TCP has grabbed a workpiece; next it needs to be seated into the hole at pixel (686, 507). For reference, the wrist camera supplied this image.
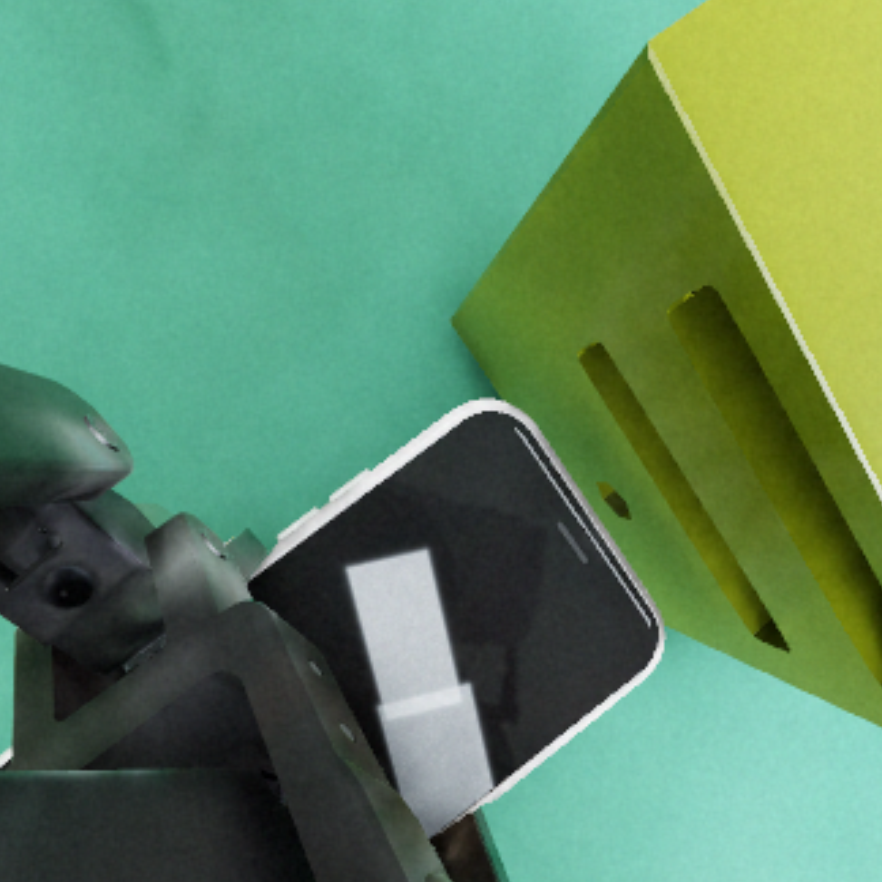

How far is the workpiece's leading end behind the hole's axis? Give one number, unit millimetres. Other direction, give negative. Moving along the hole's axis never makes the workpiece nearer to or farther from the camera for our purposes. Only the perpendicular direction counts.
10.8
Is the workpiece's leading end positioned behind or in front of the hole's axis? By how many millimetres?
10.8 mm behind
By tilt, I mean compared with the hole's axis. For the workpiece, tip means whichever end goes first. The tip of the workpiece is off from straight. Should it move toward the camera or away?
away
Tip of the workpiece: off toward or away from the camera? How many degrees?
Toward, 2.7°
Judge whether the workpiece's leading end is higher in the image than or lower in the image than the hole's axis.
Higher
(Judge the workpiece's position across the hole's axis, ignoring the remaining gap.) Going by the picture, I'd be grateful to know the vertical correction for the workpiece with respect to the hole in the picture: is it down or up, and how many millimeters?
Down, 10.7 mm
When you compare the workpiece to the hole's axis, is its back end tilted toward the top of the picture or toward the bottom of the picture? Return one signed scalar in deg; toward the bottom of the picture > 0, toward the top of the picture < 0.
-1.2
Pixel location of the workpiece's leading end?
(594, 517)
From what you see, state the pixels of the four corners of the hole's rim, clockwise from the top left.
(572, 353), (600, 339), (795, 655), (752, 638)
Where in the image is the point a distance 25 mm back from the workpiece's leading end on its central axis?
(505, 585)
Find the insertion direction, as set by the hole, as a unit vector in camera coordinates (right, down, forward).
[0.78, -0.61, 0.11]
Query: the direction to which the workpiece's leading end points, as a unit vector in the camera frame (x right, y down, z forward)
[0.79, -0.60, 0.06]
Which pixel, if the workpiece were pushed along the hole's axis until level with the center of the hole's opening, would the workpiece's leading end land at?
(638, 482)
